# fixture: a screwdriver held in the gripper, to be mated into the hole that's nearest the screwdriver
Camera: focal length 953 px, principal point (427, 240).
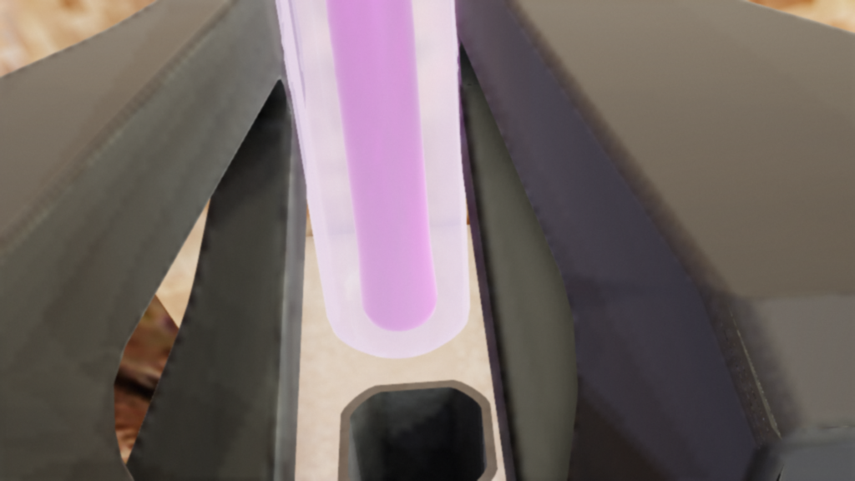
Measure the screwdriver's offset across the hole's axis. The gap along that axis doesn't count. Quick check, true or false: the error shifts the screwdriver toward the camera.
False
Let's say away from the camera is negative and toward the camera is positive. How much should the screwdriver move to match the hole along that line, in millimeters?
+4.9 mm
